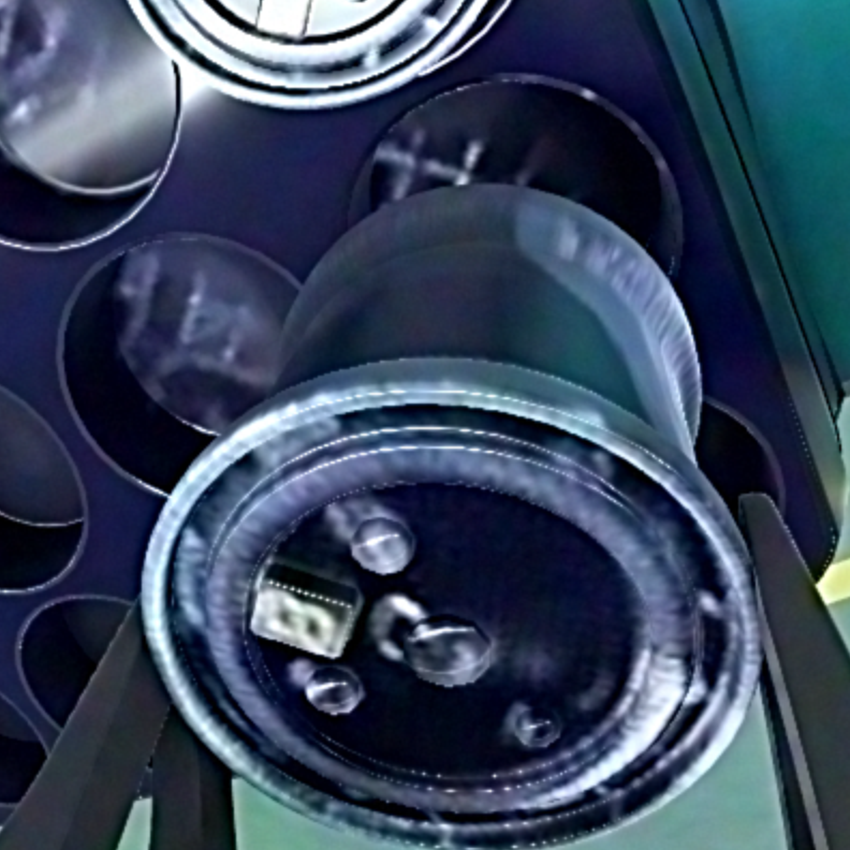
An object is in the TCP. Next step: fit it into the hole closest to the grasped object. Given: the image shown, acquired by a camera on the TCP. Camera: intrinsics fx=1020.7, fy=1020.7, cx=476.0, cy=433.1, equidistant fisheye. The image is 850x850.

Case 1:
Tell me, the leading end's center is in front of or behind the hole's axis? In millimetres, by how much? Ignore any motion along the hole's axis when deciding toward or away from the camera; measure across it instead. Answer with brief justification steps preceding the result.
Leading end at (489, 379), hole at (508, 242)
Gap along the axis ≈ 56.2 mm
Pushed straight in, it lands at (503, 264)
Its miss has a component of 23.0 px away from the viewer
Scale that way ≈ 4.25 px/mm
Offset = 23.0 / 4.25 = 5.4 mm
=> behind, 5.4 mm
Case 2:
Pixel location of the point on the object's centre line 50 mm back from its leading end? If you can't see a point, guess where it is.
(462, 552)
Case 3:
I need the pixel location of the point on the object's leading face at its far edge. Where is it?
(469, 543)
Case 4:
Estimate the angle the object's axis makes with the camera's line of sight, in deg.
27°
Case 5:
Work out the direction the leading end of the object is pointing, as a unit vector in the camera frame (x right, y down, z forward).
[0.08, -0.50, 0.86]
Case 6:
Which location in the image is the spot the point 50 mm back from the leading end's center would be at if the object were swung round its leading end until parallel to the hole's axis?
(467, 553)
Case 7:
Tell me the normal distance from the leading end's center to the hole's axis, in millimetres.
5.4 mm
